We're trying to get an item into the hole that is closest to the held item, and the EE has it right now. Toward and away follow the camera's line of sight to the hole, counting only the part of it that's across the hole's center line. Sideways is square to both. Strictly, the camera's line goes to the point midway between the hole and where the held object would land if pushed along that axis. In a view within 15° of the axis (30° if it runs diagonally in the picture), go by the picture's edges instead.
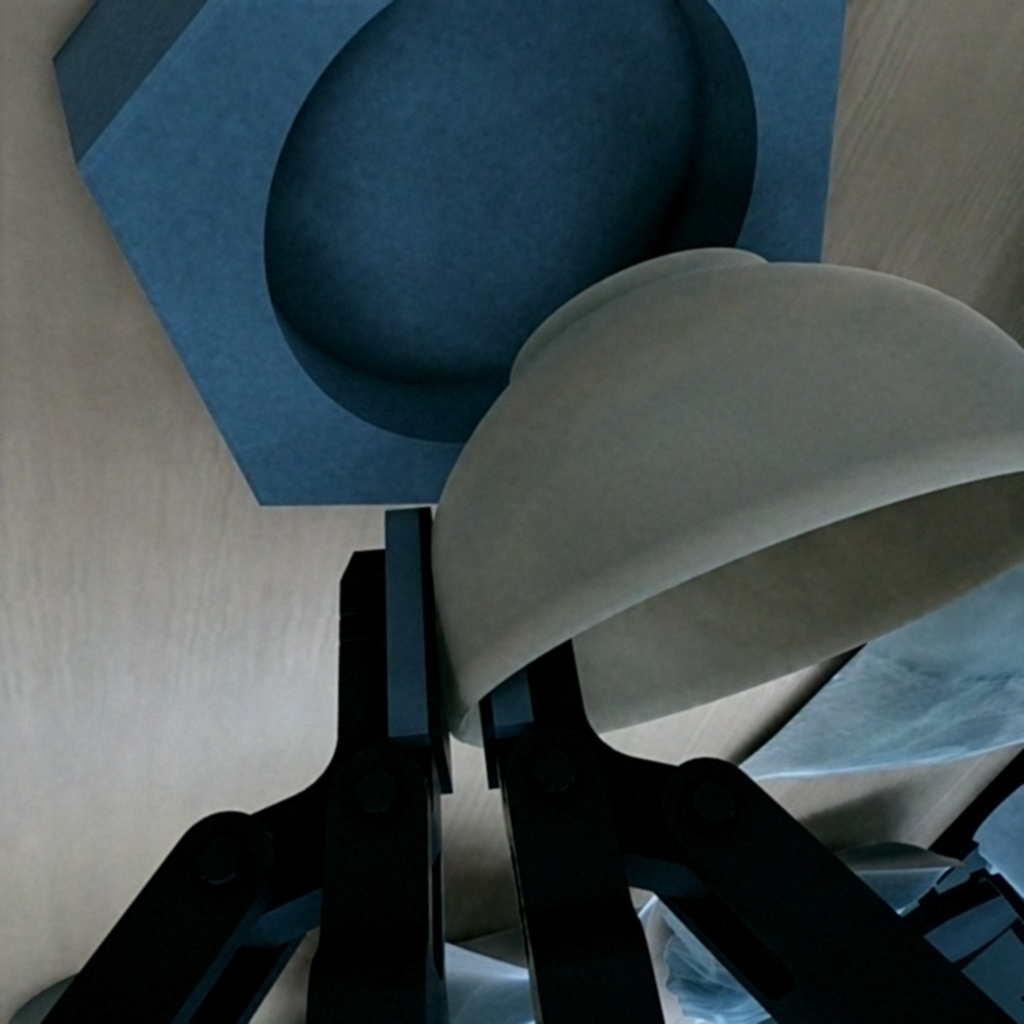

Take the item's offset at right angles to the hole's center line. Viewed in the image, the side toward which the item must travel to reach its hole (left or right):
Left
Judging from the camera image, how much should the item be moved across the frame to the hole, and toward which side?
2.8 mm toward the left
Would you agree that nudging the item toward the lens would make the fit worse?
No
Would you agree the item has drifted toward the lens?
No
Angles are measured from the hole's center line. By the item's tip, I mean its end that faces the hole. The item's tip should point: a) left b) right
a
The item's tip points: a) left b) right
b
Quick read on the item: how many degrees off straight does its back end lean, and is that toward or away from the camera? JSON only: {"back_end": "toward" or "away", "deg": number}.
{"back_end": "away", "deg": 15}
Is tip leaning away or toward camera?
toward
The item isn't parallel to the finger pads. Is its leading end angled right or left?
left
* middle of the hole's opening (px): (528, 235)
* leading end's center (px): (644, 345)
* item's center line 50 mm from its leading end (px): (763, 614)
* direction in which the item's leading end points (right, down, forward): [-0.31, -0.88, 0.37]
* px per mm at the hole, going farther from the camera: 5.2
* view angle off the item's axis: 62°
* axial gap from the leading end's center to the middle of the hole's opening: 9.0 mm
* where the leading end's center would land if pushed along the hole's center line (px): (620, 317)
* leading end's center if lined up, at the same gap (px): (552, 263)
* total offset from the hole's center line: 26.7 mm
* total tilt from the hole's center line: 21°
